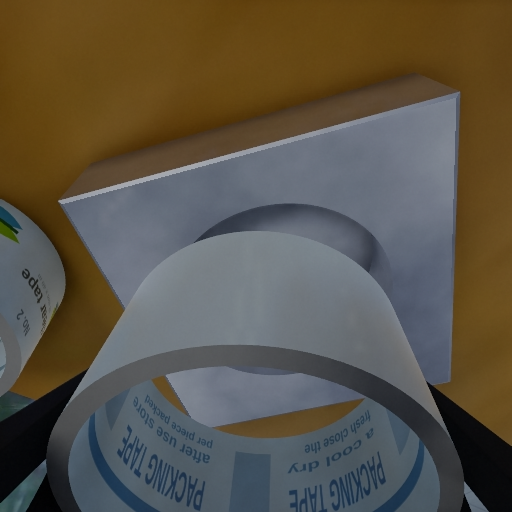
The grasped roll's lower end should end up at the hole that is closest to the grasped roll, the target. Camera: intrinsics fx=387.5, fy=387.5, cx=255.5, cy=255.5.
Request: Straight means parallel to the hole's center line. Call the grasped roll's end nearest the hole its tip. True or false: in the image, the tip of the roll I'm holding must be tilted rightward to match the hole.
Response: False
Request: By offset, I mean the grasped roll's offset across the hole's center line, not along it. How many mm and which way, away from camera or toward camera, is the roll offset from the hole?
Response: 11.1 mm toward the camera.
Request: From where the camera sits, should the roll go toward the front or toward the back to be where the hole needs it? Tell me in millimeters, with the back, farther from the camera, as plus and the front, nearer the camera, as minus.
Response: +11.1 mm
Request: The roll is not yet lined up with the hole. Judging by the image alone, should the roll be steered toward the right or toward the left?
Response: Toward the right
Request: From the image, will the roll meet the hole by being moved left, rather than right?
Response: No
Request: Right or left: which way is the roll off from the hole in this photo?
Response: It's off to the left.
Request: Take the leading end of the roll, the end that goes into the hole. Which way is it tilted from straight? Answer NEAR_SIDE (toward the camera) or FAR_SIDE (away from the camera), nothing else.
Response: FAR_SIDE
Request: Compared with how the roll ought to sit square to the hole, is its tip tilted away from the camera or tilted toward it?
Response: Away from the camera
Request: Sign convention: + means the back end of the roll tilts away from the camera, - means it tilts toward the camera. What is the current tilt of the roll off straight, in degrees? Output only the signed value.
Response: -7
